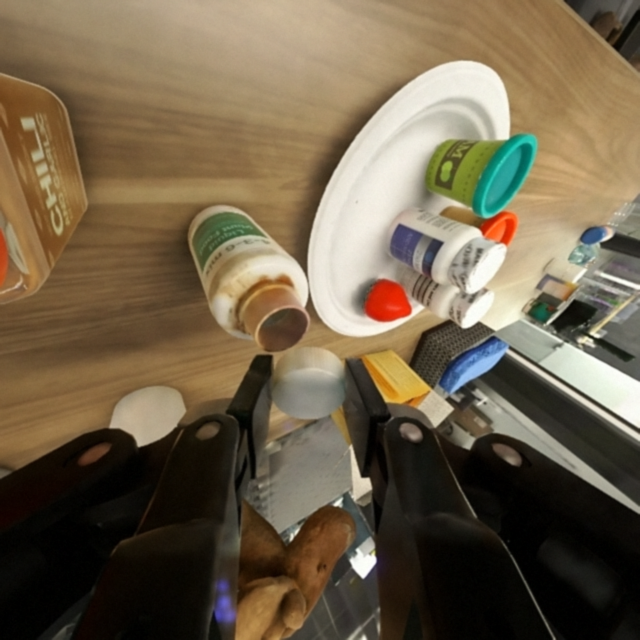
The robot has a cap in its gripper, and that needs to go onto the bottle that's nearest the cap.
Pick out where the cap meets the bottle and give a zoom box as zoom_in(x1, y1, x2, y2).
zoom_in(210, 270, 360, 420)
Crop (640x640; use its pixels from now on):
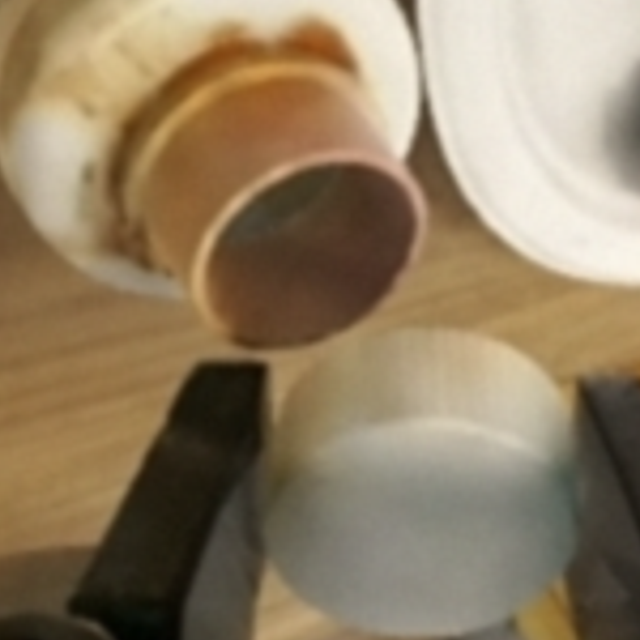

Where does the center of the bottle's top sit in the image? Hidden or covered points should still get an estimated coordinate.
[315, 257]

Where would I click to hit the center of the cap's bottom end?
[423, 439]

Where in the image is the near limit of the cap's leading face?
[373, 329]

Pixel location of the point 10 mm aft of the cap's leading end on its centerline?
[423, 527]

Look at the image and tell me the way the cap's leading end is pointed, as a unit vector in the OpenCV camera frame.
[-0.04, -0.54, 0.84]

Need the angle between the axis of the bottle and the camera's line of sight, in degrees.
46.3

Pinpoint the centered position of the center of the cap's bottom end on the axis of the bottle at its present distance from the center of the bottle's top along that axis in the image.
[372, 345]

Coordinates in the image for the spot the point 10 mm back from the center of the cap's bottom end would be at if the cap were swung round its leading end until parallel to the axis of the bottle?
[478, 524]

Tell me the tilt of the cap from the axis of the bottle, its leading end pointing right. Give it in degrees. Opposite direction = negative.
22.8

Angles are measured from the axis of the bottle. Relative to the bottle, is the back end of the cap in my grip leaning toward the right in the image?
No

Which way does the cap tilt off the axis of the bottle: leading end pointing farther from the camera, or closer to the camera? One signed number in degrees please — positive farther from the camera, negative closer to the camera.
17.7

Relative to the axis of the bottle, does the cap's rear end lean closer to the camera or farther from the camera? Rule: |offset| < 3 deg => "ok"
closer

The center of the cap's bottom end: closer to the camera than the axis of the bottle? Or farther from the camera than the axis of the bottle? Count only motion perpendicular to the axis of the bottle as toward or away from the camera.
farther

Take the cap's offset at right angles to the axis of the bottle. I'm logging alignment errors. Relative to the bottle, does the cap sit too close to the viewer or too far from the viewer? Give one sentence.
It sits too far from the viewer.
